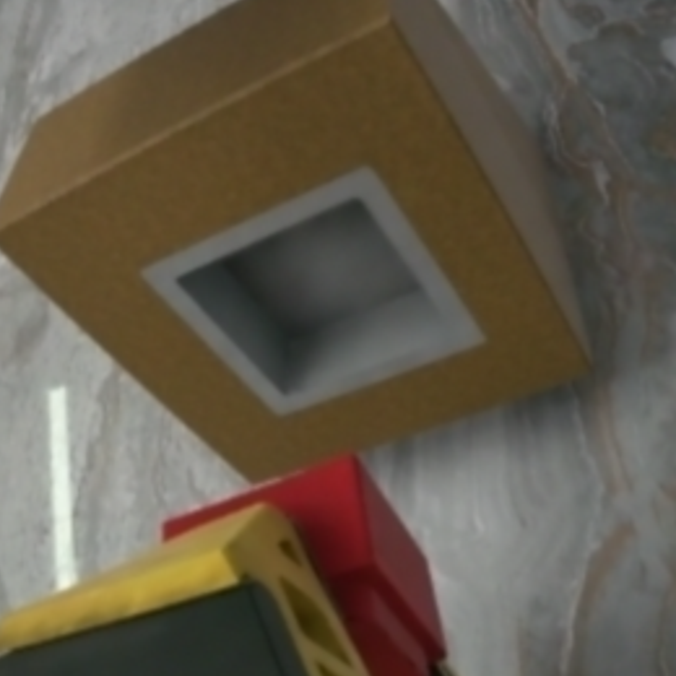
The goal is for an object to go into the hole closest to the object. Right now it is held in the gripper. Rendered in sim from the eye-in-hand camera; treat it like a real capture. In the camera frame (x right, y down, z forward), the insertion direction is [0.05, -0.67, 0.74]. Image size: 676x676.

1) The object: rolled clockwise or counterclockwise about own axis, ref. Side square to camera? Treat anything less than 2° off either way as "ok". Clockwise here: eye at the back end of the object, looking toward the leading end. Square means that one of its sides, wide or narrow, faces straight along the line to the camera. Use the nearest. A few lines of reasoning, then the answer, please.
Across its leading end, its midline runs from [211, 573] to [394, 510]
Square to the camera, that would run from [199, 553] to [401, 532]
So it's rolled about 22° counterclockwise
Answer: Counterclockwise
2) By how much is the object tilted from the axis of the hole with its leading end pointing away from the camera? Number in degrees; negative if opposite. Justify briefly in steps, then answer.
Leading end at [300, 544]
10 mm back along its center line: [306, 597]
If it were straight, that would be at [297, 600]
The difference has a component of 3.3 px closer to the camera
At about 2.94 px/mm, that's 3.3 / 2.94 = 1.1 mm
Its back end leans asin(1.1 / 10) = 6° that way, so its leading end points farther from the camera
Answer: 6
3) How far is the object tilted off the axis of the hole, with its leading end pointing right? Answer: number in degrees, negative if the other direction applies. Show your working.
Leading end at [300, 544]
10 mm back along its center line: [306, 597]
If it were straight, that would be at [297, 600]
The difference has a component of 8.6 px right
At about 6.74 px/mm, that's 8.6 / 6.74 = 1.3 mm
Its back end leans asin(1.3 / 10) = 7° that way, so its leading end points left
Answer: -7
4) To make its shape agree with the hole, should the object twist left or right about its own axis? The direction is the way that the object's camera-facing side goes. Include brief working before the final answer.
Across its leading end, its midline runs from [211, 573] to [394, 510]
Matched to the hole, that would run from [217, 578] to [390, 504]
So it's rolled about 6° right
Answer: Left
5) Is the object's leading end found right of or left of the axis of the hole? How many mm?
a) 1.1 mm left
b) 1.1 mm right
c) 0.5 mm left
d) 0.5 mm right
a
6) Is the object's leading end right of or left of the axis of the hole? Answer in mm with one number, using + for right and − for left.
-1.1
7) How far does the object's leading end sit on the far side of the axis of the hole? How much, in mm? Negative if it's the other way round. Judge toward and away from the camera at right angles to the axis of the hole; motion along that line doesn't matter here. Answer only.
14.4
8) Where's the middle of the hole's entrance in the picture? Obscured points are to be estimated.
[318, 307]
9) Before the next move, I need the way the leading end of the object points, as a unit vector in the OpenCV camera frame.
[-0.08, -0.59, 0.81]
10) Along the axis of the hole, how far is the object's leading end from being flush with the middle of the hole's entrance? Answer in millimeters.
37.7 mm
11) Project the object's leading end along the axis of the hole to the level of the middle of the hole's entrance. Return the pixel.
[309, 363]
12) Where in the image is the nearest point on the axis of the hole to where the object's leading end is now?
[310, 494]
